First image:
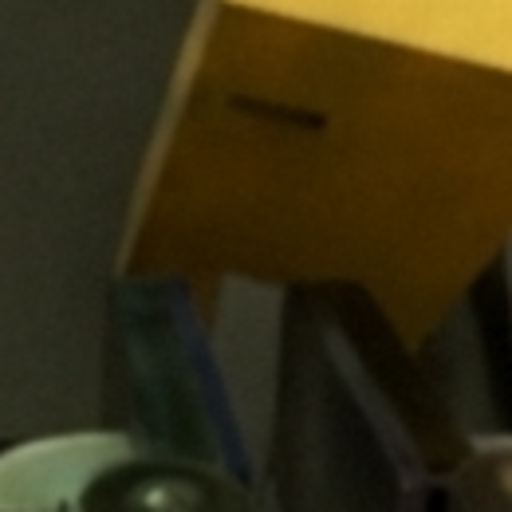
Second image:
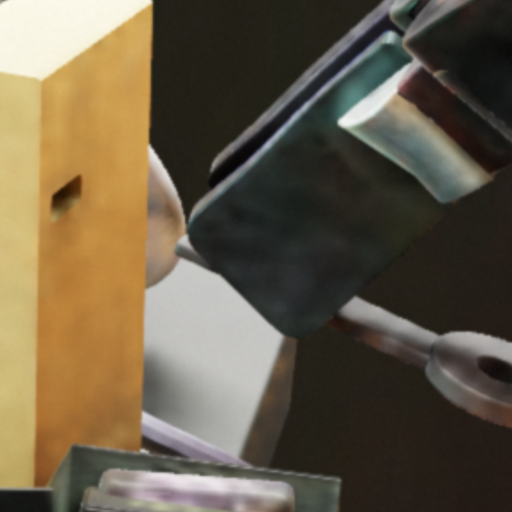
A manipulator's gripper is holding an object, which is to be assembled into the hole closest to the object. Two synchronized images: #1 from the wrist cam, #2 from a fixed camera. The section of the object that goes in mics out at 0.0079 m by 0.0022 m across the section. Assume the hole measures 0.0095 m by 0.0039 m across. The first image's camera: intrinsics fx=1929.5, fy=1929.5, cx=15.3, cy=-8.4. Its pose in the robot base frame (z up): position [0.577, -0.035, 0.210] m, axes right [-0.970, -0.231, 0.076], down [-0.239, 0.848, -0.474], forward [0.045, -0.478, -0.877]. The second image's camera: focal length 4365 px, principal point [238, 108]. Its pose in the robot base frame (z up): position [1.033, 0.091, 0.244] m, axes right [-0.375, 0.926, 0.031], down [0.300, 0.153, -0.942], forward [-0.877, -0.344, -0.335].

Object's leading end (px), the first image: [262, 281]
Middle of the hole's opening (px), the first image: [276, 112]
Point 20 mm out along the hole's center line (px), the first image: [239, 308]
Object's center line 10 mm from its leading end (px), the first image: [240, 389]
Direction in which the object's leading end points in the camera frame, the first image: [0.22, -0.95, 0.21]
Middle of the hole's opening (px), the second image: [66, 198]
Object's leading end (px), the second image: [184, 237]
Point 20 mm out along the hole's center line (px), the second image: [212, 223]
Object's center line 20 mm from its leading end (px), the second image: [326, 303]
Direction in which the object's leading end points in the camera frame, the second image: [-0.89, -0.40, 0.22]
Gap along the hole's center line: 15.6 mm
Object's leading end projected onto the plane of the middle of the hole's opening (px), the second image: [72, 217]
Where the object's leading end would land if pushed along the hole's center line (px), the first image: [289, 132]
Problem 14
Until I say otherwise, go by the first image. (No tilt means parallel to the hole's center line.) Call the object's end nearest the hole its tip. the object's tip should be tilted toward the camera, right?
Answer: no
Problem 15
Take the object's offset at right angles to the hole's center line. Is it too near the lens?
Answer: No
